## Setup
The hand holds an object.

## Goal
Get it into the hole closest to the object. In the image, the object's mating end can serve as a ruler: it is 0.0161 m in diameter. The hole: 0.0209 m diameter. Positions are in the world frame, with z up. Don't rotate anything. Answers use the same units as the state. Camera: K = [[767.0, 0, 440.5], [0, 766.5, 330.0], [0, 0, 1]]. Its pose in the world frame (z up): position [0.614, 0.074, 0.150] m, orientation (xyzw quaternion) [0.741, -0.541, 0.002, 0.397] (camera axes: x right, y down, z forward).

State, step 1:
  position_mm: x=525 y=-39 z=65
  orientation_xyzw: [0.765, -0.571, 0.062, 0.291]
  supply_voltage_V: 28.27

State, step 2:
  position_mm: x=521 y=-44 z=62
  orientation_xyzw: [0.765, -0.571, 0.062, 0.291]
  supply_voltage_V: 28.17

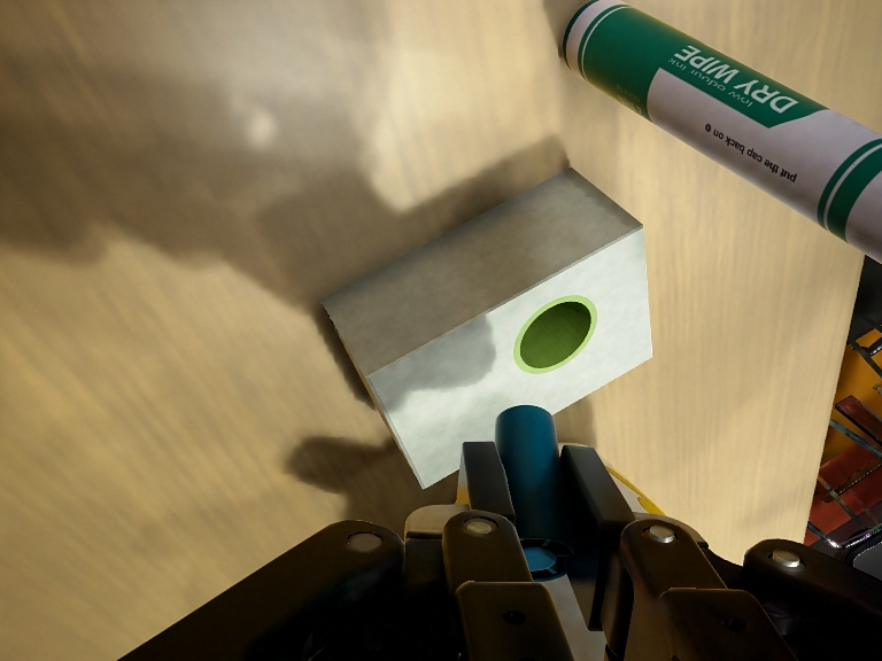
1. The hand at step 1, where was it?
x=525 y=-39 z=65
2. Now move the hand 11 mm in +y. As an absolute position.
x=521 y=-33 z=62
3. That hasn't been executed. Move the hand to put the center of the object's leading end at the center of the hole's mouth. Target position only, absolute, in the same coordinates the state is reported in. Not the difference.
x=535 y=-58 z=45
